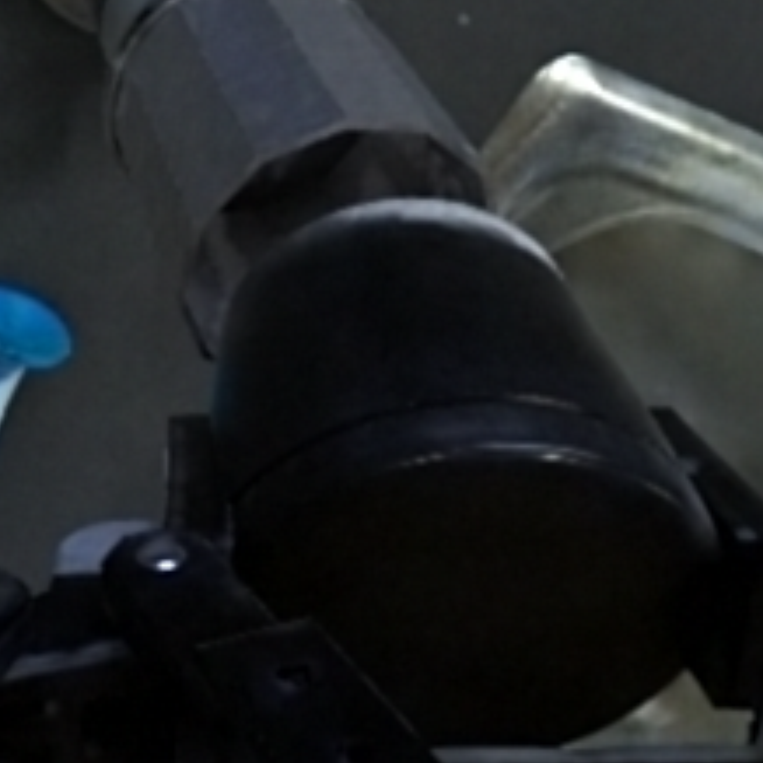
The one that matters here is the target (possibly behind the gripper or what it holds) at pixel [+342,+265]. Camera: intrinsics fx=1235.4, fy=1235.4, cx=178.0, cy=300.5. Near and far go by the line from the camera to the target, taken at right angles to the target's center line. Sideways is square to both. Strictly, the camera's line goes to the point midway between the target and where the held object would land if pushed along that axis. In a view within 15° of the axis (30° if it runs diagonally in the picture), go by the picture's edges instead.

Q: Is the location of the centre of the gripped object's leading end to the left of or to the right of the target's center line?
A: right
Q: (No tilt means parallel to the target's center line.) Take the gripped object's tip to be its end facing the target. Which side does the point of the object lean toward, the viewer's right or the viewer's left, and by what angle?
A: The viewer's right, 11°
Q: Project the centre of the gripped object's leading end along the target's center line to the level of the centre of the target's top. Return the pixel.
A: (370, 302)
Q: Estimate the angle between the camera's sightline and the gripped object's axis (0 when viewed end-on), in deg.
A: 42 degrees
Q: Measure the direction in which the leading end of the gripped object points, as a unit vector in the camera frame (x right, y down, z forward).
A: [0.00, -0.63, 0.78]
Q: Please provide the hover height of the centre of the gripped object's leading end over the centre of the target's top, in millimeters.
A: 8.6 mm
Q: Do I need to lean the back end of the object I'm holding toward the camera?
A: No.
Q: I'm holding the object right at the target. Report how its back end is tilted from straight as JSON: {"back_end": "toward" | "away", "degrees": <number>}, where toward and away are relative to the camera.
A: {"back_end": "toward", "degrees": 6}
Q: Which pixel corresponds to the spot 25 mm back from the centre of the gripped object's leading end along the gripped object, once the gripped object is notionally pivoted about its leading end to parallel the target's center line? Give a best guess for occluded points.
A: (460, 461)
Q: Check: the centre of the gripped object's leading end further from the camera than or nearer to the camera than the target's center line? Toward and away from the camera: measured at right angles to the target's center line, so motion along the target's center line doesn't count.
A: further
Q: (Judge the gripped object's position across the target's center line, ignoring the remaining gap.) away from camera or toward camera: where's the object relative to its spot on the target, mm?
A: away from camera, 9.4 mm
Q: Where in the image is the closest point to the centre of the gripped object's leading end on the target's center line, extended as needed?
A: (362, 301)
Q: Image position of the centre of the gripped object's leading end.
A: (391, 338)
